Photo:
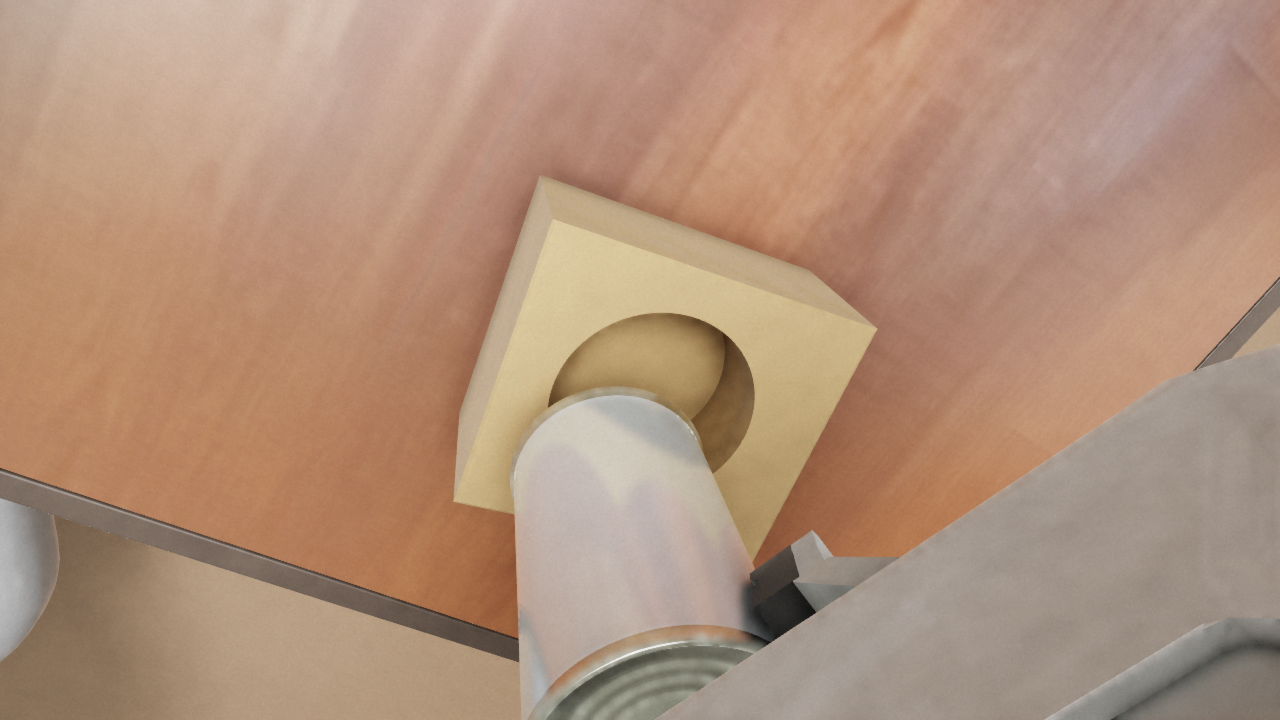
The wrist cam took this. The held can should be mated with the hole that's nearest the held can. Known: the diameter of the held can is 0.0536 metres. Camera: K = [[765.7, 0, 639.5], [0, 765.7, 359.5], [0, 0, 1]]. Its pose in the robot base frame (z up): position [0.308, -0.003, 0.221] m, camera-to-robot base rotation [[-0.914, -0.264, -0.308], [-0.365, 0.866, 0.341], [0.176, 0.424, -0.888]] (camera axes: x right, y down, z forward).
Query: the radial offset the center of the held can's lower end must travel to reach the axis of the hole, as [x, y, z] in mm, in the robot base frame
[-7.3, -18.5, 0.0]
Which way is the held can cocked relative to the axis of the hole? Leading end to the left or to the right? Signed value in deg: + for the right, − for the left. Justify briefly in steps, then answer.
Leading end at [608, 471]
50 mm back along its center line: [638, 599]
If it were straight, that would be at [640, 598]
The difference has a component of 2.5 px to the left
At about 4.61 px/mm, that's 2.5 / 4.61 = 0.5 mm
Its tail end leans asin(0.5 / 50) = 1° that way, so its leading end points to the right
=> 1
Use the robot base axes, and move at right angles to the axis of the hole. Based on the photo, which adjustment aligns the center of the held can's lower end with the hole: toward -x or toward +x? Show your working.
Move to the right ≈ 16.9 mm, along [-0.80, -0.60, 0.00]
Move further from the camera ≈ -10.5 mm, along [-0.60, 0.80, 0.00]
x: 16.9 × -0.8 + -10.5 × -0.6 = -7.2 mm
=> -x
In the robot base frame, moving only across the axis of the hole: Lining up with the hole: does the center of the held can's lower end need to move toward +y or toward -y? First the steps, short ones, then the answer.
Move to the right ≈ 16.9 mm, along [-0.80, -0.60, 0.00]
Move further from the camera ≈ -10.5 mm, along [-0.60, 0.80, 0.00]
y: 16.9 × -0.6 + -10.5 × 0.8 = -18.5 mm
=> -y
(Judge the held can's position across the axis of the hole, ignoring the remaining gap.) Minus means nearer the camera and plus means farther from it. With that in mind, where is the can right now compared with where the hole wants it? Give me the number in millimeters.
+10.5 mm
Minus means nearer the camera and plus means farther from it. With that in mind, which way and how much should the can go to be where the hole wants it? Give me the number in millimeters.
-10.5 mm
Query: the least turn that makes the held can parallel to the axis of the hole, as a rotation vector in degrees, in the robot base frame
[0, 0, 0]
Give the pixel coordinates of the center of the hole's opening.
[653, 410]
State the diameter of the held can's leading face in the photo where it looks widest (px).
195 px
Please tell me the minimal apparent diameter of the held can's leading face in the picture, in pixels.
161 px
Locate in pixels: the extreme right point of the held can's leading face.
[700, 441]
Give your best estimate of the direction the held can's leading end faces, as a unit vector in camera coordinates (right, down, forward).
[-0.17, -0.43, 0.89]
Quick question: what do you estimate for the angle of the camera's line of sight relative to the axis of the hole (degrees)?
31°
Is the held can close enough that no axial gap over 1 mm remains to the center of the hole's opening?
No
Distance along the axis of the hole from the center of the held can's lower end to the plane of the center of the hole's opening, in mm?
5.9 mm
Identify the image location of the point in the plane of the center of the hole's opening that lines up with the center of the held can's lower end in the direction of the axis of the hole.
[605, 459]
